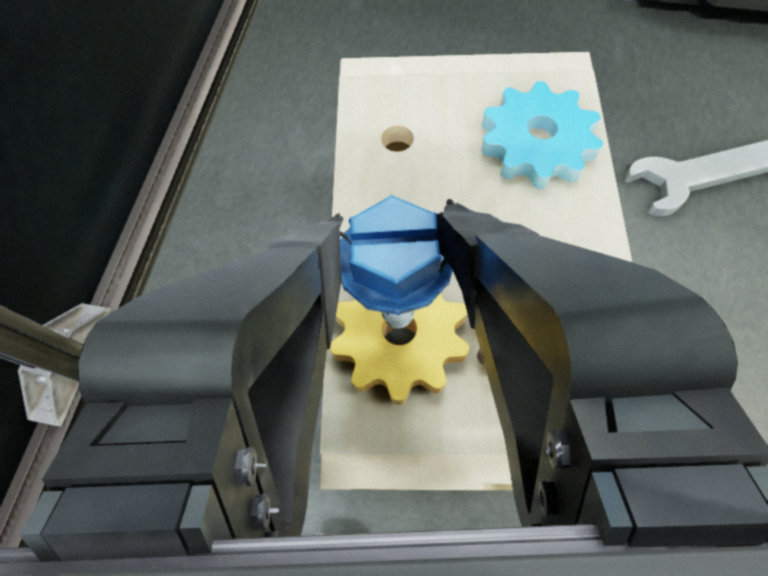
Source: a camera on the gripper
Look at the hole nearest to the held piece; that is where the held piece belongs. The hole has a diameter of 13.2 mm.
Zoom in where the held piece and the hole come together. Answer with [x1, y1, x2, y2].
[340, 250, 450, 360]
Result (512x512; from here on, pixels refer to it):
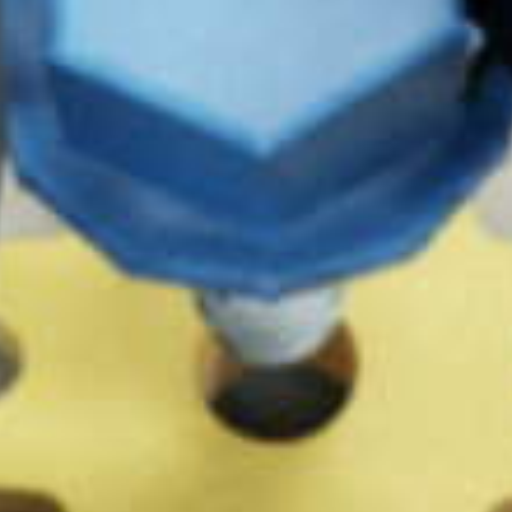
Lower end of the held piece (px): [274, 304]
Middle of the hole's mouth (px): [276, 363]
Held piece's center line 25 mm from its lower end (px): [268, 176]
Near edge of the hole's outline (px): [279, 442]
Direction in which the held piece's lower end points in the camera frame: [0.04, 0.40, 0.92]
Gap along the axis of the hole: 9.6 mm
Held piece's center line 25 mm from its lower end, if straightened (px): [269, 180]
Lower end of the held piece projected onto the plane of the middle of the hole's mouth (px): [275, 343]
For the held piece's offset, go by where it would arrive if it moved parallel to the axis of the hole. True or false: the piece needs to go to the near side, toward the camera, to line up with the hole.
True
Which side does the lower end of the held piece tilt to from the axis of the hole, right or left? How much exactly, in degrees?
0°
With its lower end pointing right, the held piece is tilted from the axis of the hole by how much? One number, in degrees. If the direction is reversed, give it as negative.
0
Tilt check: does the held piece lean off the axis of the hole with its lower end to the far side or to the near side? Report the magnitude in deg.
1° to the near side
